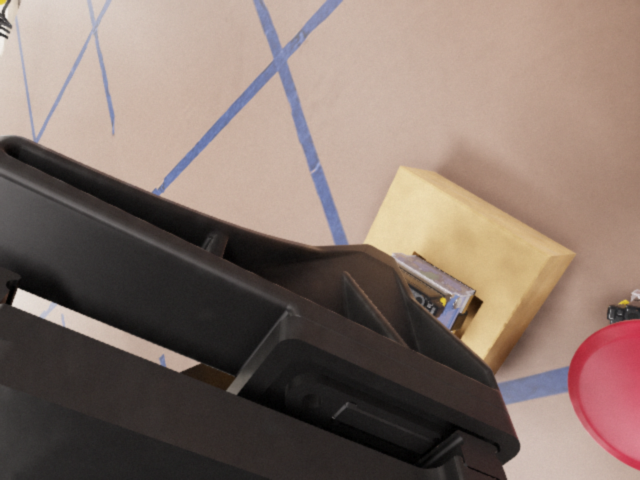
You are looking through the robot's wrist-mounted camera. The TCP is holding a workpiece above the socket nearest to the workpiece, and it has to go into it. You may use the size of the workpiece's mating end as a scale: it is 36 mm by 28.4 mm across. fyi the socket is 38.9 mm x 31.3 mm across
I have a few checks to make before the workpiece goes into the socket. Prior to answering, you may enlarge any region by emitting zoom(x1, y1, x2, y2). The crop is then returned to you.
zoom(330, 220, 520, 410)
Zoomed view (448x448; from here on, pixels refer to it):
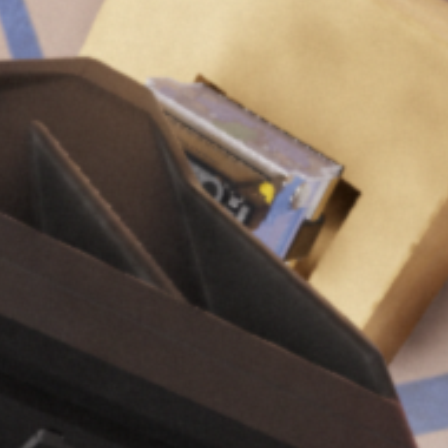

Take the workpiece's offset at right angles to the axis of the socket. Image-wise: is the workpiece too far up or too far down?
Too far up

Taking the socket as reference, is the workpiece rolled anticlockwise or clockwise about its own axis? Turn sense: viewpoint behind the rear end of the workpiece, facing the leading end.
anticlockwise

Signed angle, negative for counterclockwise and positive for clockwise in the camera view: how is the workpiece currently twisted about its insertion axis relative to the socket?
-5°

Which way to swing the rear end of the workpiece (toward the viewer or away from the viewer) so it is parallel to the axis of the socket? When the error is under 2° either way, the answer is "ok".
away

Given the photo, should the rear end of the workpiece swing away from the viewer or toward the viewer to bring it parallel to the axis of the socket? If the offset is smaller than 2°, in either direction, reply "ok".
away

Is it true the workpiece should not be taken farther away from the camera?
No

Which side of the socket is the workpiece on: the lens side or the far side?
the lens side
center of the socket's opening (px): (236, 198)
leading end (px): (240, 189)
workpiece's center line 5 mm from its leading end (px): (226, 191)
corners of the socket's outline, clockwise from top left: (198, 72), (362, 192), (277, 330), (129, 202)
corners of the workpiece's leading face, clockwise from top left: (199, 79), (352, 170), (283, 305), (141, 205)
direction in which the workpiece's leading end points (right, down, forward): [0.66, 0.02, 0.75]
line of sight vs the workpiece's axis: 29°
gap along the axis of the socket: 2.0 mm
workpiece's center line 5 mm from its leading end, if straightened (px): (225, 192)
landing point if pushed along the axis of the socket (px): (245, 188)
